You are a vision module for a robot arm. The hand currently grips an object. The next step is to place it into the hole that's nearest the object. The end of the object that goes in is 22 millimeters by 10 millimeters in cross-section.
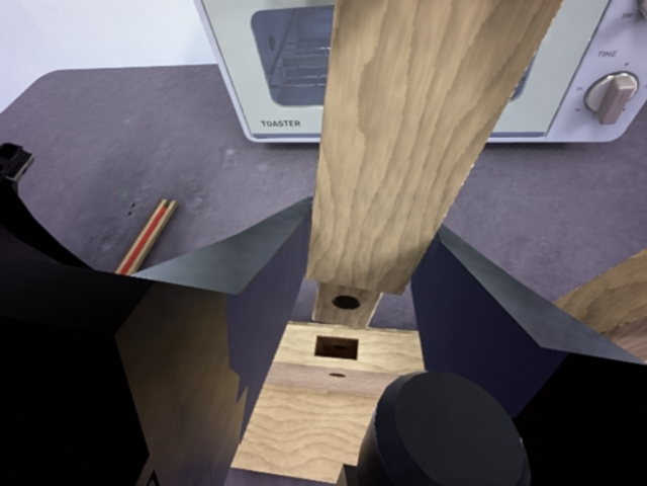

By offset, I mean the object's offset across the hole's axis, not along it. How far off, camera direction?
8 mm too close to the camera.
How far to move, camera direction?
8 mm away from the camera.
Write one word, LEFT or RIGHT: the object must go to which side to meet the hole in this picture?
LEFT
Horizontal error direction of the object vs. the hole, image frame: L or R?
R
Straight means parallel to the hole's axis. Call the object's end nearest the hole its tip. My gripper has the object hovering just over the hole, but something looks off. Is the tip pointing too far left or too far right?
Too far left.
